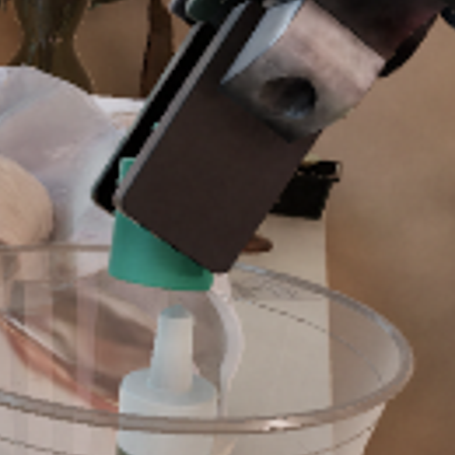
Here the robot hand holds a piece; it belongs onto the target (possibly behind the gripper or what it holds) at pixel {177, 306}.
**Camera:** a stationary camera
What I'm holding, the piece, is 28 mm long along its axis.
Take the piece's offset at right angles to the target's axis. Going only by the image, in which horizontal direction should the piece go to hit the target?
Rightward
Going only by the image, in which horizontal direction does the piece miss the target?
Leftward
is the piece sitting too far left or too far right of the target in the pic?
too far left
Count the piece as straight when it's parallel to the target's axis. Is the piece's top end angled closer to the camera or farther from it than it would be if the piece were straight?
It's angled farther from the camera.
